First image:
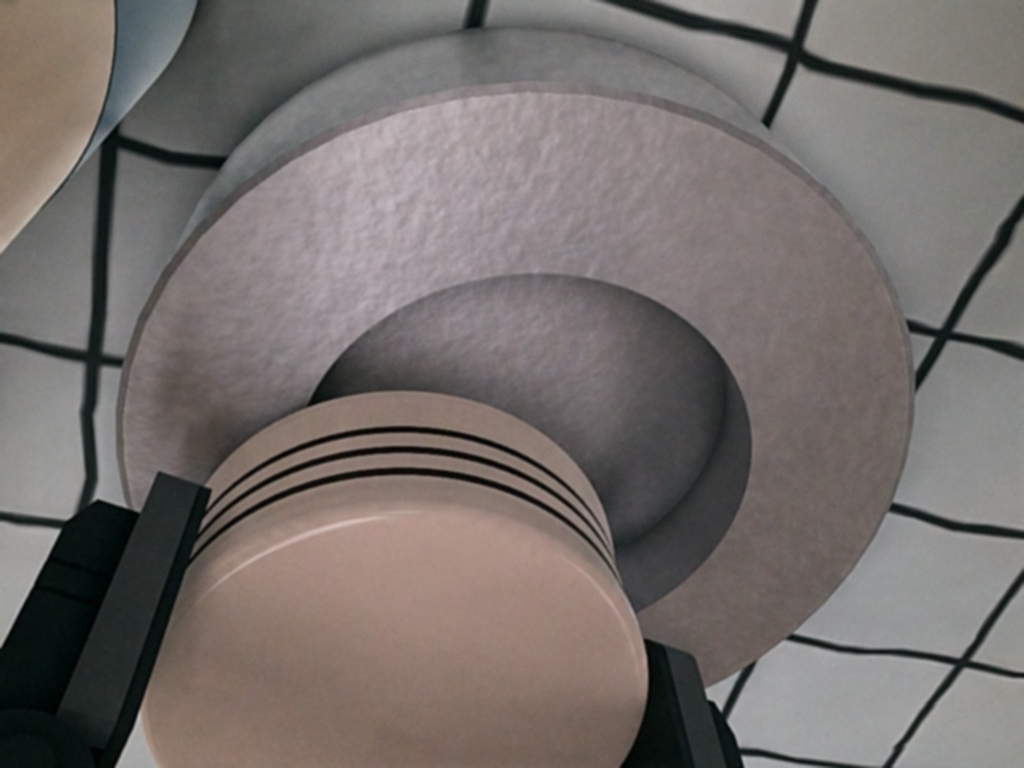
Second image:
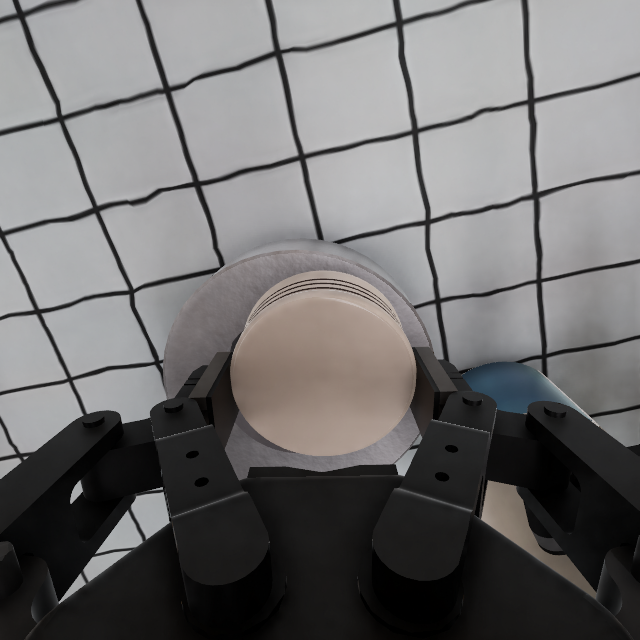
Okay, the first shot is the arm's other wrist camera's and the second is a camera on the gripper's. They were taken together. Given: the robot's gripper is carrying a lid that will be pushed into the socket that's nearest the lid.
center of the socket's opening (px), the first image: (525, 481)
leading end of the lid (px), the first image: (401, 577)
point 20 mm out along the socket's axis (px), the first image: (539, 574)
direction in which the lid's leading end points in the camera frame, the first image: [-0.09, -0.47, 0.88]
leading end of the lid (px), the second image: (323, 347)
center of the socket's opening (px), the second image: (298, 386)
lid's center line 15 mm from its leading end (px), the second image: (323, 366)
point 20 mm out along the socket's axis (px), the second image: (295, 412)
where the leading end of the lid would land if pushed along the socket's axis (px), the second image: (323, 342)
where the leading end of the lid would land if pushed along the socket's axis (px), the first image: (402, 553)
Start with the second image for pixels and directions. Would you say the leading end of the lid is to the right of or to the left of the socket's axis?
right
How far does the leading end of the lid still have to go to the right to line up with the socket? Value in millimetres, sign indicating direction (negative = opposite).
-8.3
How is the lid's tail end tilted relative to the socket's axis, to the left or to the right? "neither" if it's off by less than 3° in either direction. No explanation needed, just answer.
neither
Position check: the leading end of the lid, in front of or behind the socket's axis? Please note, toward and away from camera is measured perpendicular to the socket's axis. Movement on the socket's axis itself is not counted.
in front
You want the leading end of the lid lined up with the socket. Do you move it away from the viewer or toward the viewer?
away
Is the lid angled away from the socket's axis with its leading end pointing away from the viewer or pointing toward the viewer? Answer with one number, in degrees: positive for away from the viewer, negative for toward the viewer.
-4
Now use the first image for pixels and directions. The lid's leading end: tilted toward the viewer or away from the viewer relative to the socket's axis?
away
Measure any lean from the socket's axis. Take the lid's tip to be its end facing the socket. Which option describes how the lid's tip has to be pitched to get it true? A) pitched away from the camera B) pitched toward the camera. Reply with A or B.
B
